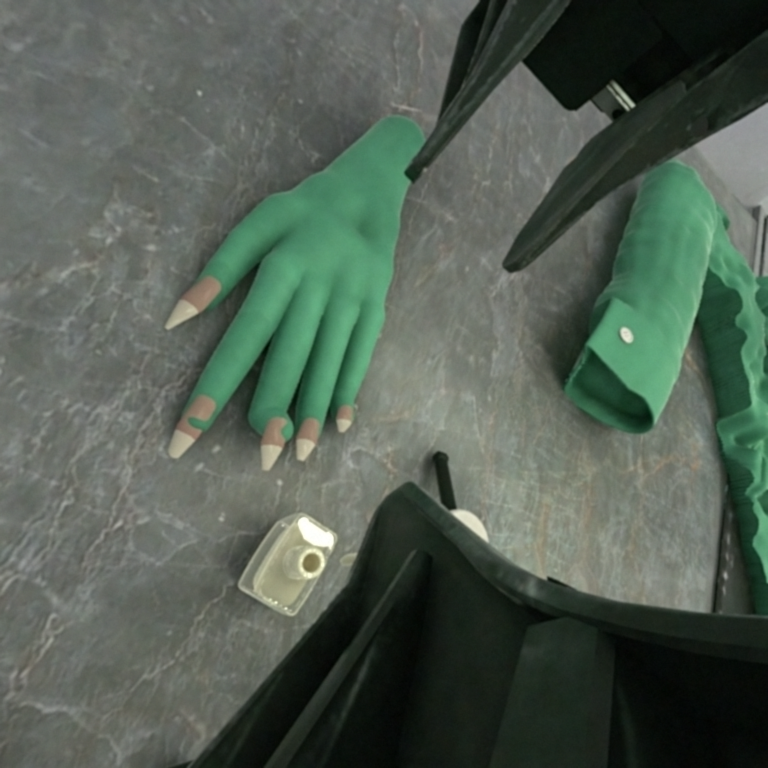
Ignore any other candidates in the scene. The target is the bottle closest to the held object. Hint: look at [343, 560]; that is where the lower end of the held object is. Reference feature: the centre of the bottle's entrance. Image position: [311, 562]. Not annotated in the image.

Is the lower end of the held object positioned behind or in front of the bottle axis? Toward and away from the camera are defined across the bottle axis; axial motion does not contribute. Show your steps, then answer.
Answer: Leading end at [343, 560], bottle at [311, 562]
Gap along the axis ≈ 30.8 mm
Pushed straight in, it lands at [306, 561]
Its miss has a component of 4.6 px toward the viewer
Scale that way ≈ 2.54 px/mm
Offset = 4.6 / 2.54 = 1.8 mm
Final answer: in front
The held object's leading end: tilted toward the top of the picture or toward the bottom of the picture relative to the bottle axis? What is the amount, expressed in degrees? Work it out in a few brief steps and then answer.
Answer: Leading end at [343, 560]
10 mm back along its center line: [359, 558]
If it were straight, that would be at [357, 560]
The difference has a component of 2.0 px toward the top of the picture
At about 3.51 px/mm, that's 2.0 / 3.51 = 0.6 mm
Its back end leans asin(0.6 / 10) = 3° that way, so its leading end points toward the bottom of the picture
Final answer: down, 3°
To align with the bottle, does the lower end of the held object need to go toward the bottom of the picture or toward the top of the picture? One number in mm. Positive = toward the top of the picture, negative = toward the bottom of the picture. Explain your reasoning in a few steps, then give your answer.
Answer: Leading end at [343, 560], bottle at [311, 562]
Gap along the axis ≈ 30.8 mm
Pushed straight in, it lands at [306, 561]
Its miss has a component of 1.8 px toward the top of the picture
Scale that way ≈ 2.88 px/mm
Offset = 1.8 / 2.88 = 0.6 mm
Final answer: -0.6
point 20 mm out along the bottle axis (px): [334, 562]
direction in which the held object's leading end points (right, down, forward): [-0.55, 0.34, 0.77]
